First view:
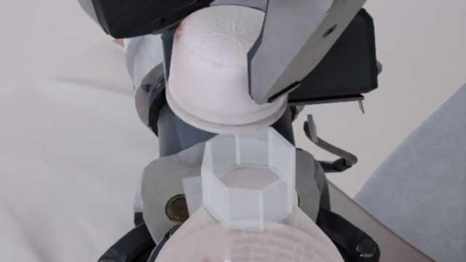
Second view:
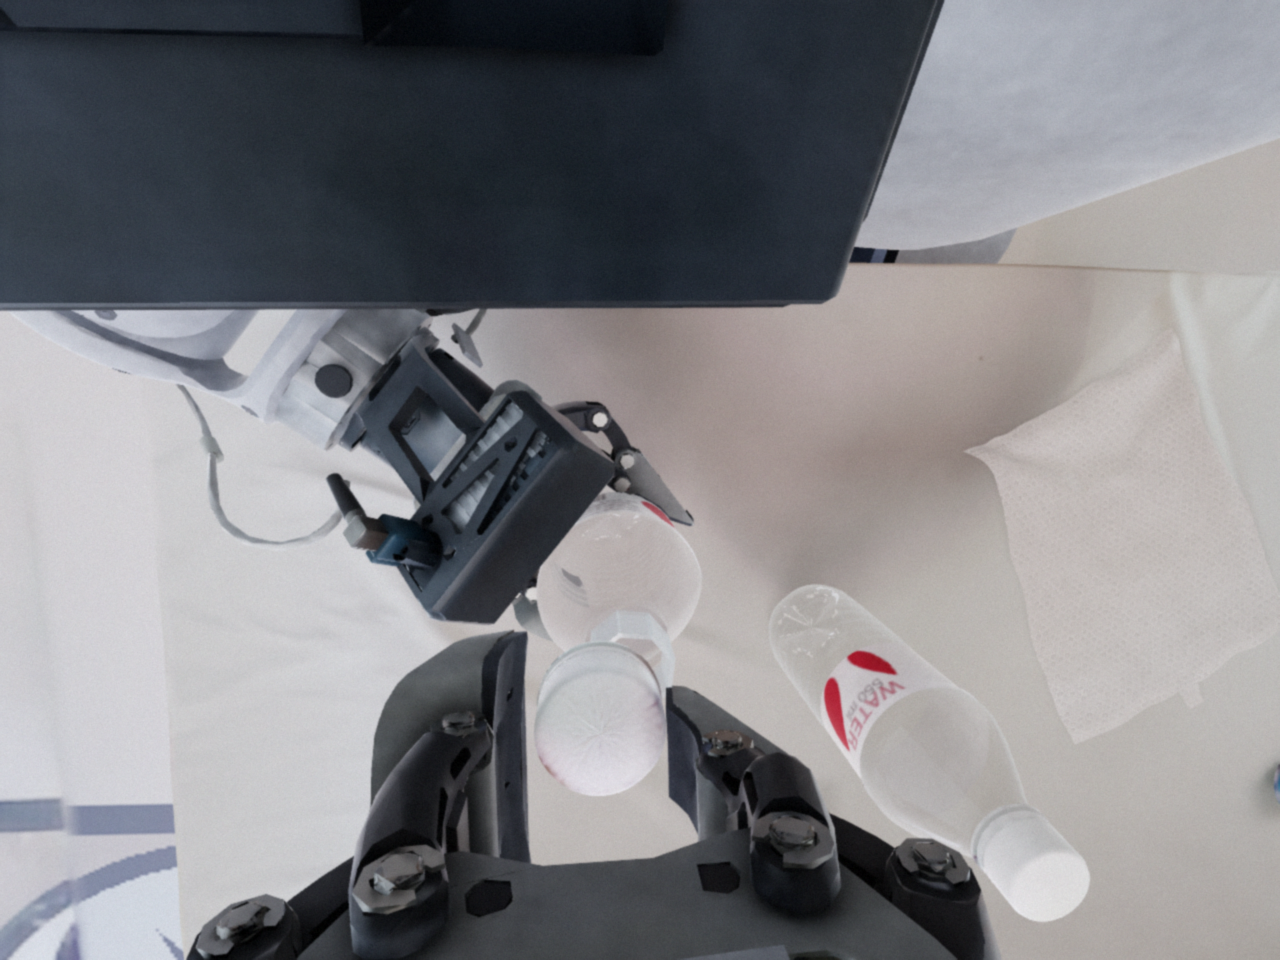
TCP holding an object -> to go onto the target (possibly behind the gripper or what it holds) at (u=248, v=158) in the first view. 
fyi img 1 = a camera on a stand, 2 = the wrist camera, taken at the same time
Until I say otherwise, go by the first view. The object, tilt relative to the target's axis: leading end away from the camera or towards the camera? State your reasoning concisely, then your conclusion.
Leading end at (226, 94)
10 mm back along its center line: (229, 65)
If it were straight, that would be at (225, 68)
The difference has a component of 2.5 px away from the camera
At about 2.52 px/mm, that's 2.5 / 2.52 = 1.0 mm
Its rear end leans asin(1.0 / 10) = 6° that way, so its leading end points towards the camera
Final answer: Towards

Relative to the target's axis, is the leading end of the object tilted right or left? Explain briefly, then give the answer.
Leading end at (226, 94)
10 mm back along its center line: (229, 65)
If it were straight, that would be at (225, 68)
The difference has a component of 3.9 px right
At about 3.73 px/mm, that's 3.9 / 3.73 = 1.0 mm
Its rear end leans asin(1.0 / 10) = 6° that way, so its leading end points left
Final answer: Left

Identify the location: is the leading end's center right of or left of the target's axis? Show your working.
Leading end at (226, 94), target at (248, 158)
Gap along the axis ≈ 16.7 mm
Pushed straight on, it lands at (228, 137)
Its miss has a component of 19.0 px left
Scale that way ≈ 3.54 px/mm
Offset = 19.0 / 3.54 = 5.4 mm
Final answer: Left

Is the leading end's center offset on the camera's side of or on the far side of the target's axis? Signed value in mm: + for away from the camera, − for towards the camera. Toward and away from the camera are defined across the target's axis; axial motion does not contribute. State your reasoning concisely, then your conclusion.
The first view: leading end at (226, 94), target at (248, 158)
The second view: leading end at (599, 701), target at (631, 674)
Let g be the gap along the axis, d the offset away from the first view's camera, and s the offset to the right in the first view
s ≈ -5.4 mm
In the first view it looks 17.5 mm out along the axis: 0.68 g + 0.73 d + 0.01 s = 17.5
In the second view it looks 5.7 mm out along the axis: 0.49 g - 0.66 d - 0.56 s = 5.7
Solving: g = 16.8 mm, d = 8.4 mm
Final answer: 8.4
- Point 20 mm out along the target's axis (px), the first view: (247, 107)
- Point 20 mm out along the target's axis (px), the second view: (636, 712)
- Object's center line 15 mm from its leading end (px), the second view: (600, 727)
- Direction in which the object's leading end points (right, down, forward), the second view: [-0.08, -0.04, 1.00]
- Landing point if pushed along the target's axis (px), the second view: (599, 670)

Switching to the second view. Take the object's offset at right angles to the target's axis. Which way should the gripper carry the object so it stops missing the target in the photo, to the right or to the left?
It should carry it to the right.

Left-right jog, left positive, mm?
-9.7 mm

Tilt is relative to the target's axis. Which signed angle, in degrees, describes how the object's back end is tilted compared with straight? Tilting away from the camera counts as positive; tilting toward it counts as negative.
-8°

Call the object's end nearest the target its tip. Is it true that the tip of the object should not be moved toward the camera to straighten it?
No
